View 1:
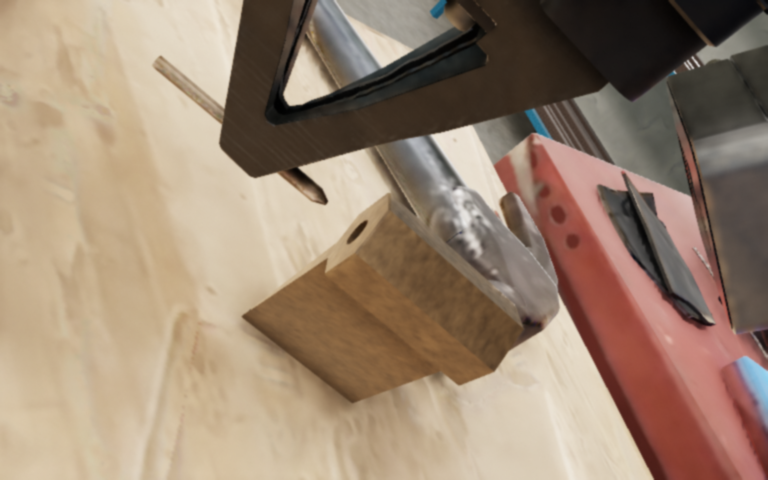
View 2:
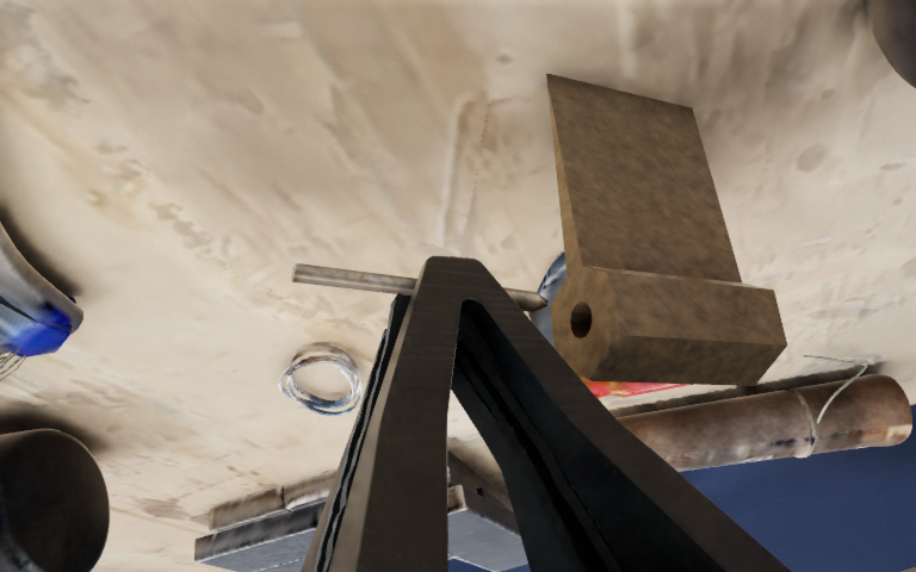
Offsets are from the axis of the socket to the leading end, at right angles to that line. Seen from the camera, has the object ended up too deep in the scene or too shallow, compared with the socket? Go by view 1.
Too deep
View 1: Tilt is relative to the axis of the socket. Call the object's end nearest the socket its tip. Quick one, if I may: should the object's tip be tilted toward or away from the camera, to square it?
Away
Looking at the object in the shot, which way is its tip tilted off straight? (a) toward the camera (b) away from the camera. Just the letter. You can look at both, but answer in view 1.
a
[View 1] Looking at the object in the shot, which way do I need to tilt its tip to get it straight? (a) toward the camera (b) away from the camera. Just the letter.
b
